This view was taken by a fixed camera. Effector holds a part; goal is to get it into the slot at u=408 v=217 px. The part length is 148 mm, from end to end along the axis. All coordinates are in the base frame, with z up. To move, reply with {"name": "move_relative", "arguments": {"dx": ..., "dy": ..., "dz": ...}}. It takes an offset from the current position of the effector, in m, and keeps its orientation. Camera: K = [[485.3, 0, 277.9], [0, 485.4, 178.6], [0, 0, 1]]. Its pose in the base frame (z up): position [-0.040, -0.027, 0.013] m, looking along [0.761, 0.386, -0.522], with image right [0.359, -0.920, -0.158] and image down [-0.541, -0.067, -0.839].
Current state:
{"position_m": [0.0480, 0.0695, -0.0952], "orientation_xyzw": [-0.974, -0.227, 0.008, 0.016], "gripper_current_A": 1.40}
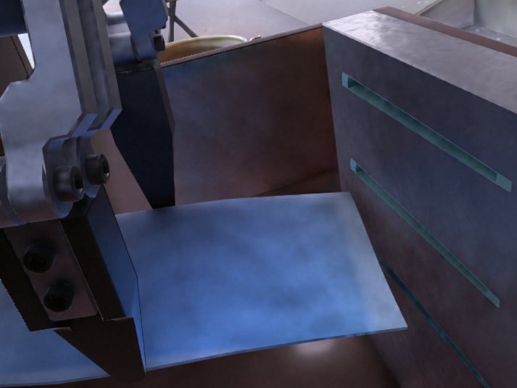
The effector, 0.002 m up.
{"name": "move_relative", "arguments": {"dx": 0.0000, "dy": 0.0000, "dz": 0.0020}}
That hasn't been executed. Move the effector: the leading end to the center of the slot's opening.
{"name": "move_relative", "arguments": {"dx": 0.0025, "dy": -0.0106, "dz": 0.0117}}
